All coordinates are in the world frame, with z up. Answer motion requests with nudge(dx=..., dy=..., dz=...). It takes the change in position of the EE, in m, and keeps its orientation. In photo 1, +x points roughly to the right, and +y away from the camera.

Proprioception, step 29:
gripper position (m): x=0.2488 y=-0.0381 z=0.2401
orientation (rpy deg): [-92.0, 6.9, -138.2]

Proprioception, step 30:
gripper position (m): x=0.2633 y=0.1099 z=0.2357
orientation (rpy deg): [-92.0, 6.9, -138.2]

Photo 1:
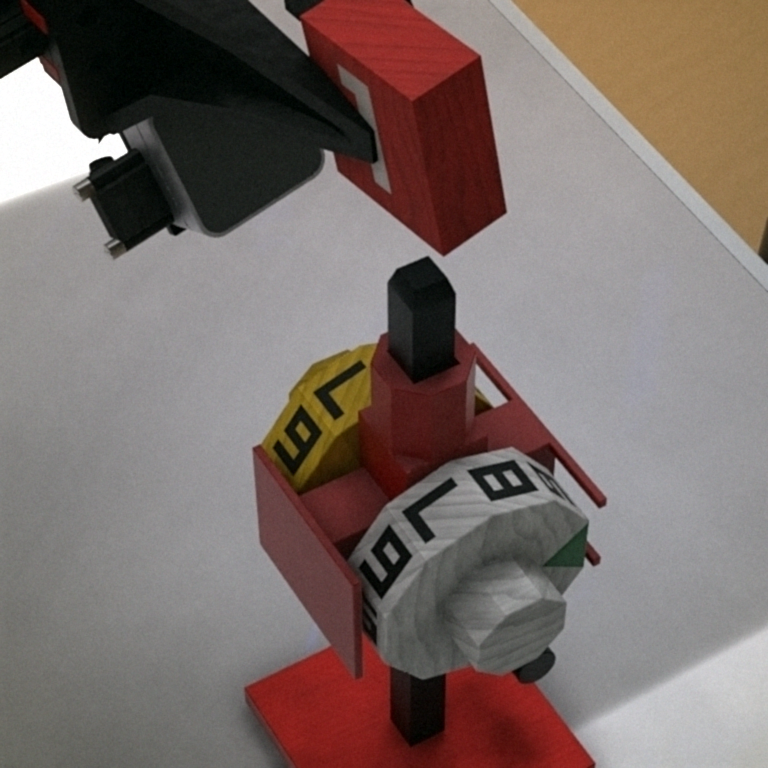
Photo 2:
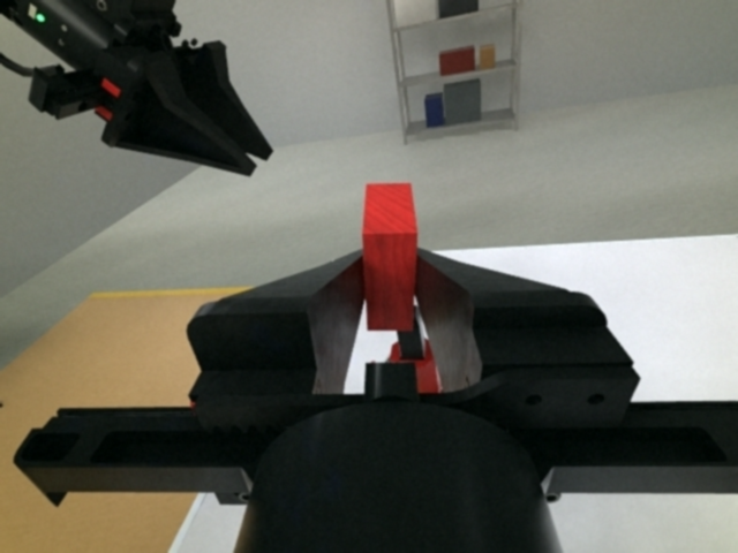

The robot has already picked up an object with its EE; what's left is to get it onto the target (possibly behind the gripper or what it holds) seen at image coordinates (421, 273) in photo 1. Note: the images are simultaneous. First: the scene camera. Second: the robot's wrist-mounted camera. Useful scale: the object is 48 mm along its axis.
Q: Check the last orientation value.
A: [-92.0, 6.9, -138.2]

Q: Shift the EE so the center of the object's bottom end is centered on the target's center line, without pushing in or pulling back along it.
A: nudge(dx=0.0008, dy=-0.0114, dz=0.0000)
